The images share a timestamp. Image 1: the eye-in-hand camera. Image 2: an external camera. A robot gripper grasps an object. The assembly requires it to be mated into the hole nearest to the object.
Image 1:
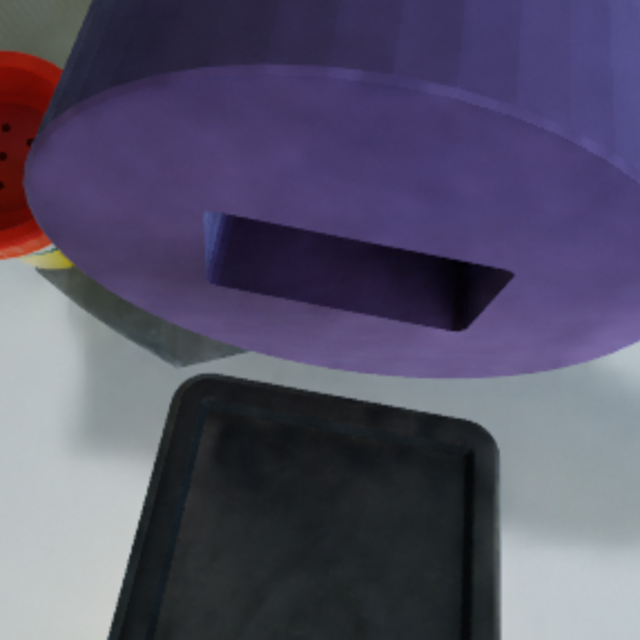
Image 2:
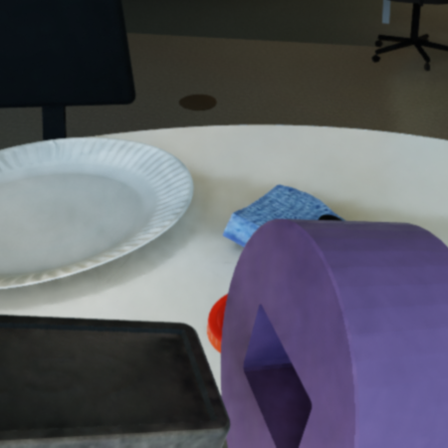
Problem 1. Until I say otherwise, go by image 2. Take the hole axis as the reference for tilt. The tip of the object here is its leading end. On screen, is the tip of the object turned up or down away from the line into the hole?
down
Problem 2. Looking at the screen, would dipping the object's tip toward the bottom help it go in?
No
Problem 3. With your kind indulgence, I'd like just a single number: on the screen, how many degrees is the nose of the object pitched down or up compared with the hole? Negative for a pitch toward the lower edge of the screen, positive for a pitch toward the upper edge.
-5°
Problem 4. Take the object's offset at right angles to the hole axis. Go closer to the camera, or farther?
Closer.
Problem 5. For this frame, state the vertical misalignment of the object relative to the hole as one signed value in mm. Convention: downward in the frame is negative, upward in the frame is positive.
-4 mm
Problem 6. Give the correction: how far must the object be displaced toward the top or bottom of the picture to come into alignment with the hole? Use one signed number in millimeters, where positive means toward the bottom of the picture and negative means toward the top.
-4 mm
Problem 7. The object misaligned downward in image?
Yes
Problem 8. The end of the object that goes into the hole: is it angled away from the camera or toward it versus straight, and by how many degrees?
Away from the camera, 5°
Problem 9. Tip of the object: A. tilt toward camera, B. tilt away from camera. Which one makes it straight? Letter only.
A
